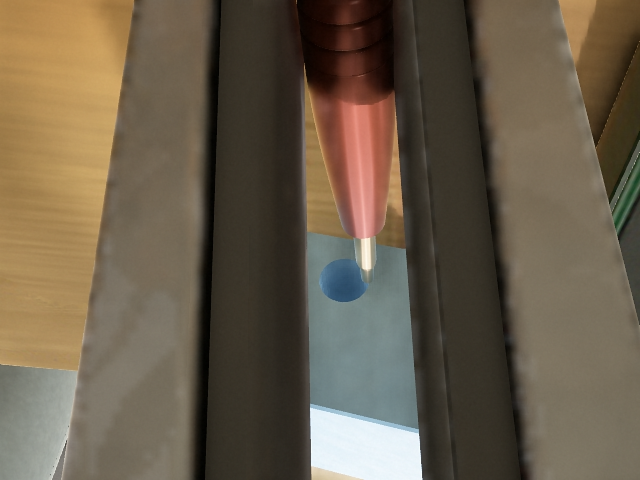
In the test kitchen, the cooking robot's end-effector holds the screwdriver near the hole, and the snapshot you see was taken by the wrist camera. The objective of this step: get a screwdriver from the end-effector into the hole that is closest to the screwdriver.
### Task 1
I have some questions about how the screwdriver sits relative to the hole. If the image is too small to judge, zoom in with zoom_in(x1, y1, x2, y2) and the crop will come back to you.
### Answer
zoom_in(320, 160, 510, 350)
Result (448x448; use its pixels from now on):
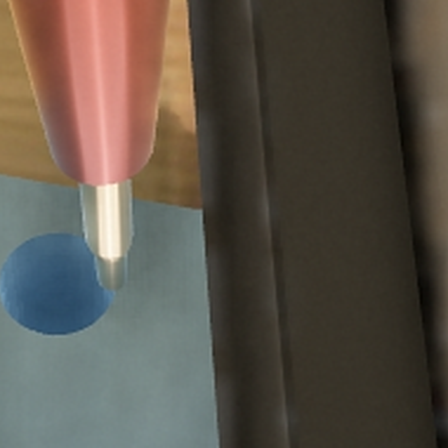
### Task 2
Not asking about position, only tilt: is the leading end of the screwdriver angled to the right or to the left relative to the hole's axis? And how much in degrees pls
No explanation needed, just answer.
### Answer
1° right
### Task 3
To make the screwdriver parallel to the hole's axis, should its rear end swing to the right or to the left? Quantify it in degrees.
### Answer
1° right
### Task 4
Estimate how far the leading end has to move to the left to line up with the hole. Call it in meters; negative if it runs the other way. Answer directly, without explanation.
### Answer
+0.004
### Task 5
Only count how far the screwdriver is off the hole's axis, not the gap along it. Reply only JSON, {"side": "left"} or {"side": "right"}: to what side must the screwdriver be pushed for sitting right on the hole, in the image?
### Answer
{"side": "left"}
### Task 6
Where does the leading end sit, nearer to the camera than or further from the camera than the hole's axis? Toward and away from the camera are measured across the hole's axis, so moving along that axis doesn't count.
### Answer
nearer
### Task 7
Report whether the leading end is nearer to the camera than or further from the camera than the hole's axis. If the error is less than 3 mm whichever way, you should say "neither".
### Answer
neither
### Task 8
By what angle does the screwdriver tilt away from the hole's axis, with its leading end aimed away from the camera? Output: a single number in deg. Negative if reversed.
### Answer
0
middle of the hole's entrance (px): [56, 282]
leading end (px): [113, 291]
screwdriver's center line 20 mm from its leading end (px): [101, 137]
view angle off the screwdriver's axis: 29°
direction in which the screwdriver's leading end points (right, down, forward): [0.10, 0.54, 0.83]
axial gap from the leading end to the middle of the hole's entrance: 0.002 m
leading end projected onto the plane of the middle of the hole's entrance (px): [113, 302]
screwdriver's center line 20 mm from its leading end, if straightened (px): [109, 136]
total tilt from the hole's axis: 1°
